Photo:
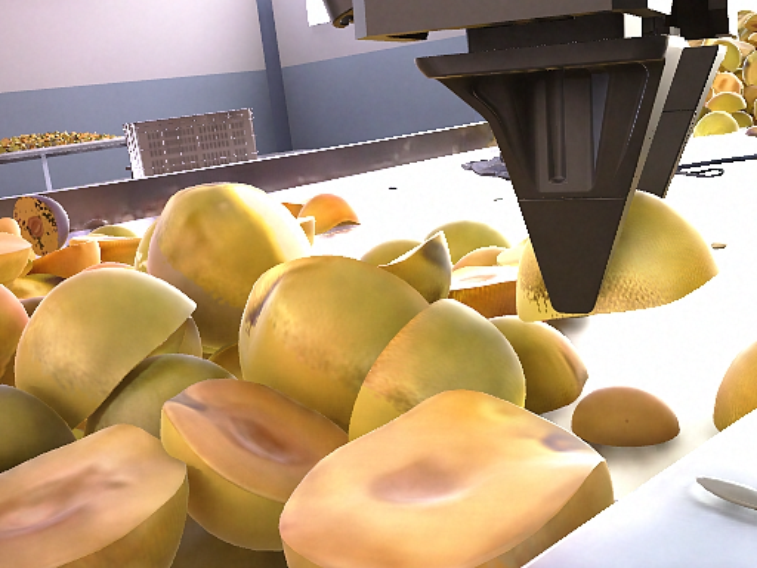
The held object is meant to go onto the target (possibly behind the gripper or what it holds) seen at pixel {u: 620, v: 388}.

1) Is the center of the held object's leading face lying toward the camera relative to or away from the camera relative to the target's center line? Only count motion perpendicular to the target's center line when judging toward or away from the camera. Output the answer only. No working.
toward
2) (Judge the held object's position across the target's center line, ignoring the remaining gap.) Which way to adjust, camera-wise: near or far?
Far.
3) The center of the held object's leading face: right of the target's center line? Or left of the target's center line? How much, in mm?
0 mm
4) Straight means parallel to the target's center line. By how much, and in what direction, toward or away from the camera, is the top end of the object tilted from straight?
3° away from the camera
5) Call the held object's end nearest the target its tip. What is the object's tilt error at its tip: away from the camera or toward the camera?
The tip is off by 3° toward the camera.
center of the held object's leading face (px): (615, 295)
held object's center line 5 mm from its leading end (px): (612, 279)
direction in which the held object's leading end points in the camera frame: [0.22, 0.97, 0.13]
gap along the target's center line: 32 mm
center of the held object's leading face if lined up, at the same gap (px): (613, 289)
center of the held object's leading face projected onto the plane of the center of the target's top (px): (622, 396)
